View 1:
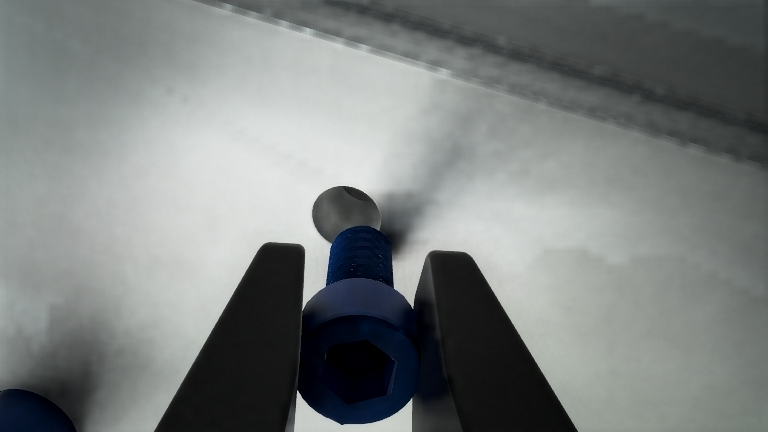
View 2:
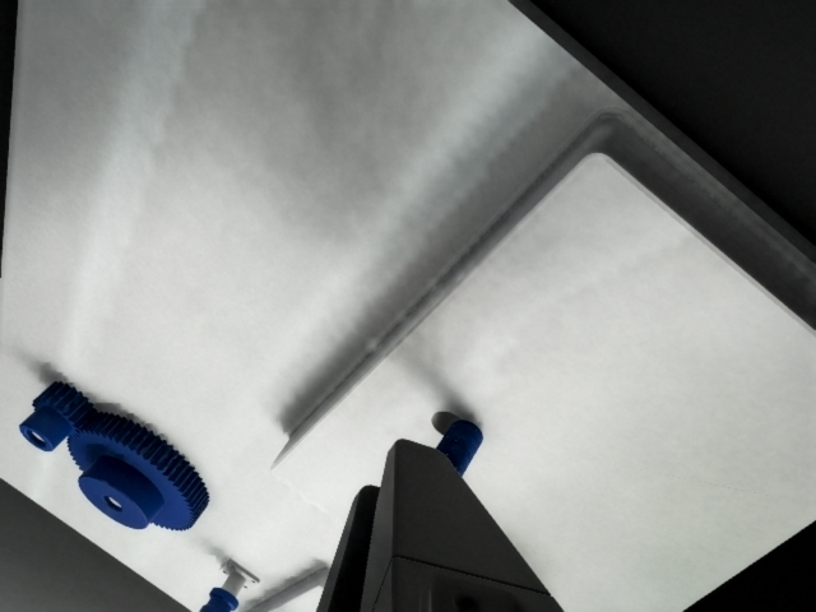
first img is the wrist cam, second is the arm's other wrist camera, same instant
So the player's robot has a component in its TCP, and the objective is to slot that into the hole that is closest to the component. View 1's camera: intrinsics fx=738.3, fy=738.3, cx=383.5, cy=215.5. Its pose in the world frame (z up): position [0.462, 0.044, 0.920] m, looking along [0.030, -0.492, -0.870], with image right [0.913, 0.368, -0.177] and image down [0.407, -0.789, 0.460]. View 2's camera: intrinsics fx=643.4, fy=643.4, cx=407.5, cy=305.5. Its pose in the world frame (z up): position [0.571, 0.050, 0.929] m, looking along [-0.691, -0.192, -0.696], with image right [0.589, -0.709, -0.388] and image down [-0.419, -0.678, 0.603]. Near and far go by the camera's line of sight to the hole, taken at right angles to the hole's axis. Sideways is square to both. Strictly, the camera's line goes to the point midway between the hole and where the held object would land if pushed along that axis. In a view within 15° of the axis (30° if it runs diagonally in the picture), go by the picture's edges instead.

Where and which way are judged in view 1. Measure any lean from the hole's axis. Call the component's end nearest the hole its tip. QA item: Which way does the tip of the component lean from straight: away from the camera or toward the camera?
The tip leans 10.4° away from the camera.
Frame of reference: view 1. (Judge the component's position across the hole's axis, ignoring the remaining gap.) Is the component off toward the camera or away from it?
away
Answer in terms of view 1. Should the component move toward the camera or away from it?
toward
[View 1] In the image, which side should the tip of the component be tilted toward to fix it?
Right
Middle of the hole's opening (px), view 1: (346, 218)
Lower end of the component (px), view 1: (361, 252)
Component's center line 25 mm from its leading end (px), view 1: (357, 354)
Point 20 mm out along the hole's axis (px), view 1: (304, 304)
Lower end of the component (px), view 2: (466, 433)
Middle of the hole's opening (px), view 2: (449, 425)
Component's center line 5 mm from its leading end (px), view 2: (458, 446)
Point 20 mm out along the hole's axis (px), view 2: (417, 493)
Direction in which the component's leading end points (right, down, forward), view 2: [0.43, -0.41, 0.81]
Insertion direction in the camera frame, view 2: [0.39, -0.60, 0.70]
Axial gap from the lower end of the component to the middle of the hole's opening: 1.2 mm
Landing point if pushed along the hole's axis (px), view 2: (468, 429)
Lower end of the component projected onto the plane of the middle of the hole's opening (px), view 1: (362, 247)
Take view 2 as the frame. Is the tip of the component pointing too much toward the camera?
No
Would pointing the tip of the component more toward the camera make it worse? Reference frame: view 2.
No
